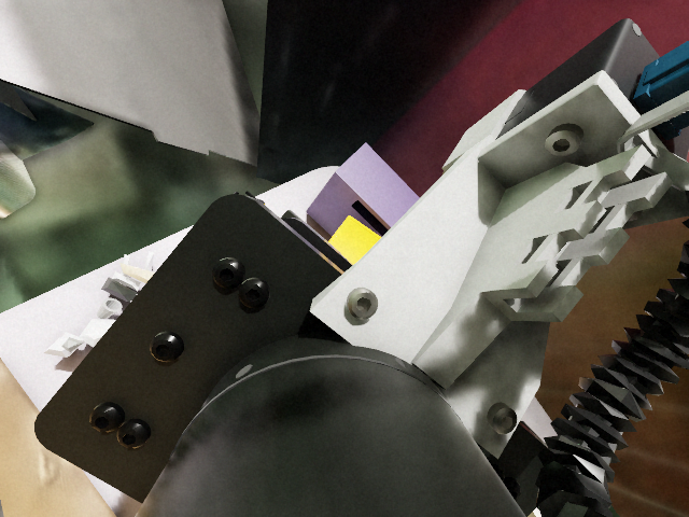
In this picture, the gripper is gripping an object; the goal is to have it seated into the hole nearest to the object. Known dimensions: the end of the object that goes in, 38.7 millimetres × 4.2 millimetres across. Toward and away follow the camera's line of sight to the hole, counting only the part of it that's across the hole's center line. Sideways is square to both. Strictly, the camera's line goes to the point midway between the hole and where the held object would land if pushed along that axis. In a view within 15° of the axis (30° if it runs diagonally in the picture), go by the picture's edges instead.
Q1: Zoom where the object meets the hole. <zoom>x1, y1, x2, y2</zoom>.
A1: <zoom>330, 180, 440, 290</zoom>
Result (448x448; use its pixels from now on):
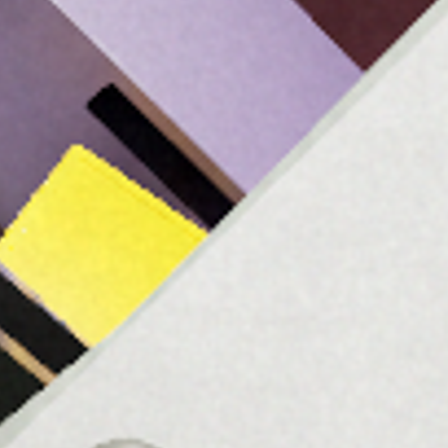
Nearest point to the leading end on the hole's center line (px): [169, 211]
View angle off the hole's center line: 50 degrees
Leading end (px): [168, 211]
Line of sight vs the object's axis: 53 degrees
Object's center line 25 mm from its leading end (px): [95, 318]
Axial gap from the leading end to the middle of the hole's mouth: 0.7 cm
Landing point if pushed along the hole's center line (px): [188, 185]
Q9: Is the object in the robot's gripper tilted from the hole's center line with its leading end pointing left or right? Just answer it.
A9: Left
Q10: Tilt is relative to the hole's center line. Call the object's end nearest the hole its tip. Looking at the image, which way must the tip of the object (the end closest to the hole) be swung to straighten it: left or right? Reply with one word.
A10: right
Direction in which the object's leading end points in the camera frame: [0.50, -0.71, 0.50]
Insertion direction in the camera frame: [0.53, -0.68, 0.51]
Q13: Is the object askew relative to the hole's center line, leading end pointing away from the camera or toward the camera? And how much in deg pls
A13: Toward, 1 degree
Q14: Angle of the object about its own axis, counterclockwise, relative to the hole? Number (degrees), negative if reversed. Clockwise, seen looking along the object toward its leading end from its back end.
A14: 12
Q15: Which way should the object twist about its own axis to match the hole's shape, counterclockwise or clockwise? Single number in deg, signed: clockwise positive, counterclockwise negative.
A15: 12
